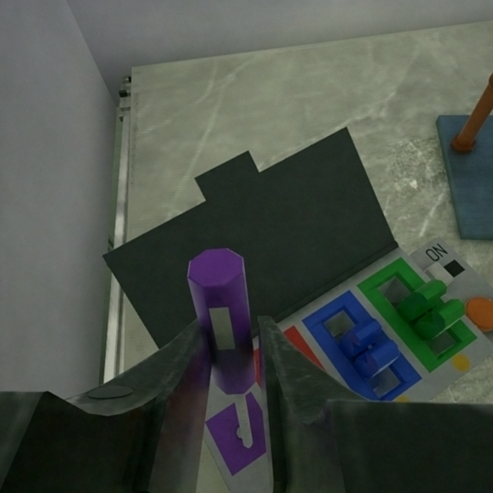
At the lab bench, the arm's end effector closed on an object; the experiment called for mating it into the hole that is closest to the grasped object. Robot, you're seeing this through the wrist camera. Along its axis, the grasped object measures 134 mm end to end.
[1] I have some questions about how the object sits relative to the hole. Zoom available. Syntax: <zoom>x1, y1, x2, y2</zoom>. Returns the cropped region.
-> <zoom>200, 390, 300, 490</zoom>
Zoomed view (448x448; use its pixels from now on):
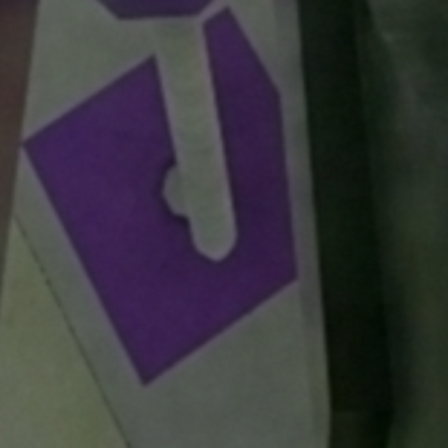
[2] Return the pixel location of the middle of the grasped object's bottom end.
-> [217, 248]
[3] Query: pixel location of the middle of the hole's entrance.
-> [187, 187]
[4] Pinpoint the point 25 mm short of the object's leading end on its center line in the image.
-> [199, 154]
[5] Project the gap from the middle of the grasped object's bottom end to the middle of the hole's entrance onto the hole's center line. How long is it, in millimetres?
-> Unclear from nearly end-on: probably 12 to 39 mm. A look from the side would help.
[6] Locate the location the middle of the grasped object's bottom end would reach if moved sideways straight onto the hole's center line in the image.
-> [168, 173]
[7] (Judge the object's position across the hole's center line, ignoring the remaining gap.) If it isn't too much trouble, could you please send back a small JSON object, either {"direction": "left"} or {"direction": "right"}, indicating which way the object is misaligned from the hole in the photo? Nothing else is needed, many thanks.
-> {"direction": "right"}
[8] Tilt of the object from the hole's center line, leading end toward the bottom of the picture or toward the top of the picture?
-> down
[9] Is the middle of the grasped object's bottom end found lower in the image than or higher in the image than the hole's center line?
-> lower
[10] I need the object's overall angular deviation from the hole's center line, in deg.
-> 20 degrees
